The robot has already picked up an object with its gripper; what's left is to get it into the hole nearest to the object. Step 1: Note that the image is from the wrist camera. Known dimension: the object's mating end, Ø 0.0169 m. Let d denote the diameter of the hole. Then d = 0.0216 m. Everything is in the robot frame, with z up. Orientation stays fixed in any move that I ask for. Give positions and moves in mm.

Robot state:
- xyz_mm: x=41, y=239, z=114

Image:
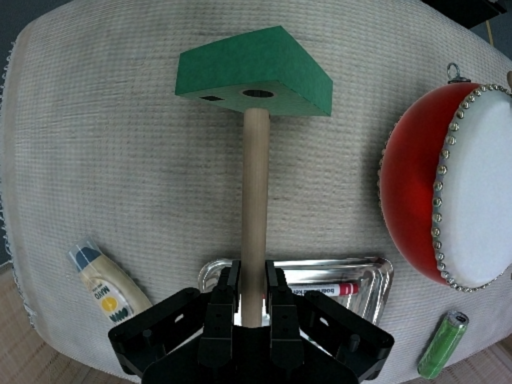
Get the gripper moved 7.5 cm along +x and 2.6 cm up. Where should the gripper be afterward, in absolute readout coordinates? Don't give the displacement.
x=116, y=239, z=140
